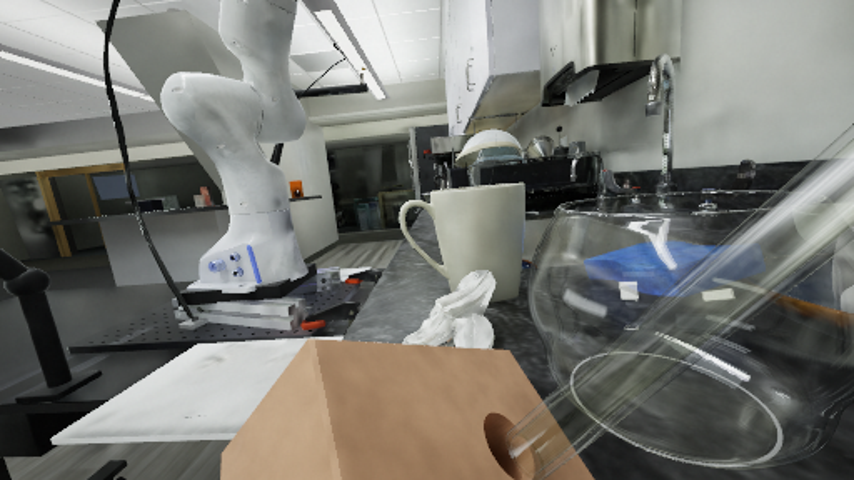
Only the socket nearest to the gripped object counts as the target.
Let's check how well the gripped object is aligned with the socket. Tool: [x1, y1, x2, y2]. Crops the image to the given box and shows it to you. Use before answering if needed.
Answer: [430, 220, 690, 480]
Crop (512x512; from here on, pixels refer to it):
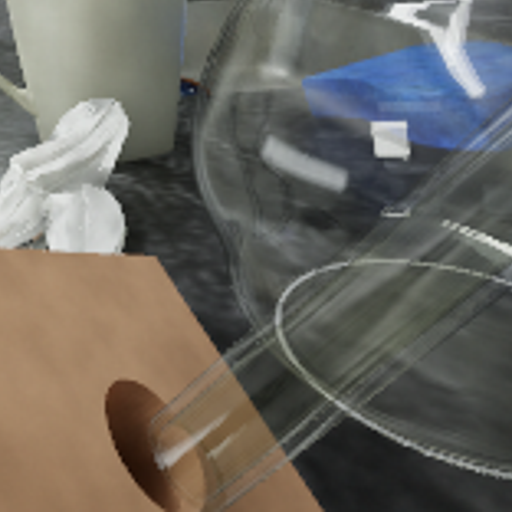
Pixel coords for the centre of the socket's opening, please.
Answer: (155, 443)
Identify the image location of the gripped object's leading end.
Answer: (186, 462)
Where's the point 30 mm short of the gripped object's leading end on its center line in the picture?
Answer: (400, 284)
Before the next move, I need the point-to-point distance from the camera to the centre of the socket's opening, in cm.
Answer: 8.3 cm
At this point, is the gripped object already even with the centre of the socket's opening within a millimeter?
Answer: yes
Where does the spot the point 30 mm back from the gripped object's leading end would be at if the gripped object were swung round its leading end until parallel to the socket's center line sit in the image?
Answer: (416, 297)
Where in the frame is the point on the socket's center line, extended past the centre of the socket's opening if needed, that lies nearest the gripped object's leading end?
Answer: (160, 439)
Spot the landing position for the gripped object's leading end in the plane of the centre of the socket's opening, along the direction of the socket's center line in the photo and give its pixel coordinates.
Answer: (180, 466)
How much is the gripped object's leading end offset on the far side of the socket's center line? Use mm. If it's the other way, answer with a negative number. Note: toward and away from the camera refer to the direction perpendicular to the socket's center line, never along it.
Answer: +2.0
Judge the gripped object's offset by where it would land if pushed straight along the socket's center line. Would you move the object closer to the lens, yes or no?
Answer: Yes
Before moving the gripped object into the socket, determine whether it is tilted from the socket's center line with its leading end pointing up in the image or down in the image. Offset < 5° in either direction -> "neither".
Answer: neither
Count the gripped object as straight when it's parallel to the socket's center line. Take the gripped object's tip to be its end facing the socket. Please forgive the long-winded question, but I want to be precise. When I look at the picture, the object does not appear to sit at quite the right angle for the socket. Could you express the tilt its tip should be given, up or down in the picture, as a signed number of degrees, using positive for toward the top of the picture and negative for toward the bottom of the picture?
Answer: +3°
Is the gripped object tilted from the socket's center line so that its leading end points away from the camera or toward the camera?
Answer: away
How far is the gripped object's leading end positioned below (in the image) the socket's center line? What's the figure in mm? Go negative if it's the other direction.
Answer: +3.0
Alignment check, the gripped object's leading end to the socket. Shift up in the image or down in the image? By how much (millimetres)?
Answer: up, 3.0 mm
